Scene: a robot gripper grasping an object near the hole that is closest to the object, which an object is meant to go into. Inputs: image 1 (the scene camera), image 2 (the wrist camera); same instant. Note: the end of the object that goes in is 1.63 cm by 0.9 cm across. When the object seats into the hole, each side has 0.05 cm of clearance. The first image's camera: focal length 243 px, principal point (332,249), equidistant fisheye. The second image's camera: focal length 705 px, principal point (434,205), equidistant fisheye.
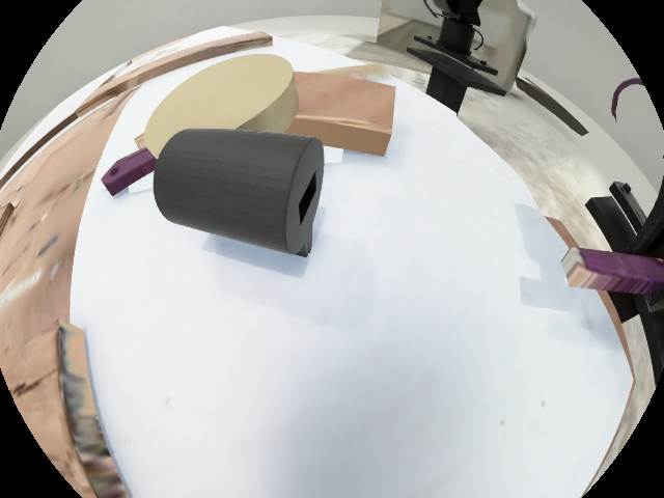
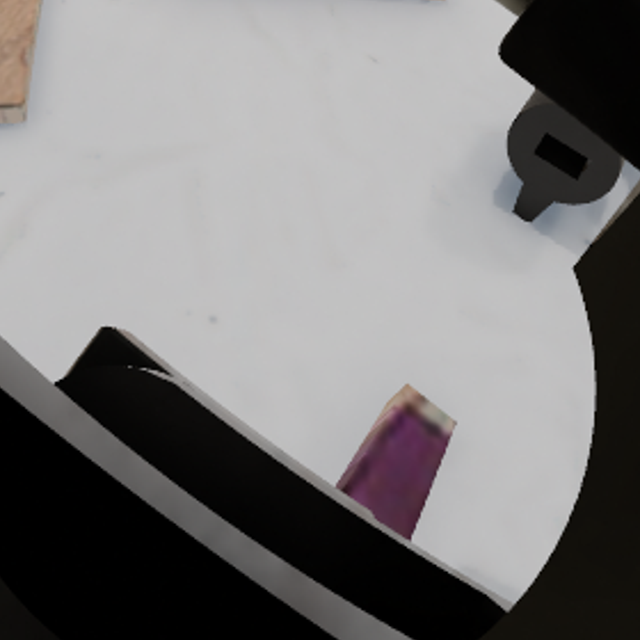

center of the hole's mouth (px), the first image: (308,197)
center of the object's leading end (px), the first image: (569,266)
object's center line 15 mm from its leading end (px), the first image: (591,268)
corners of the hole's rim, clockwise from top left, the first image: (316,169), (316,190), (300,226), (298,205)
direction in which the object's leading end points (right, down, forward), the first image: [-0.96, -0.10, 0.26]
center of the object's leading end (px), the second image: (422,410)
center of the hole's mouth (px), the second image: (562,156)
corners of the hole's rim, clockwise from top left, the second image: (546,132), (591,160), (577,180), (533,153)
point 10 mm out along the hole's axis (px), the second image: (553,173)
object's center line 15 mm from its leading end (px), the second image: (397,459)
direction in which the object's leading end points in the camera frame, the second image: [0.32, -0.46, 0.83]
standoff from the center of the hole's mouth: 106.9 mm
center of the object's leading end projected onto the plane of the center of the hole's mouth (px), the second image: (565,149)
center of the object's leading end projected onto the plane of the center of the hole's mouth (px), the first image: (307,191)

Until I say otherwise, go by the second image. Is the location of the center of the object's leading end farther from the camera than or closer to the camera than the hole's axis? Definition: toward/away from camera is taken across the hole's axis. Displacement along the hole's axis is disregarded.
closer

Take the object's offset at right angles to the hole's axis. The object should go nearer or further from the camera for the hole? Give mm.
Further, 3.1 mm.

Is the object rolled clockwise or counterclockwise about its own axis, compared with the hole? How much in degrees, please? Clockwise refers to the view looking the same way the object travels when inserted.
8 degrees clockwise

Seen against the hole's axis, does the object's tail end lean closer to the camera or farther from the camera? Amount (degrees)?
12 degrees closer
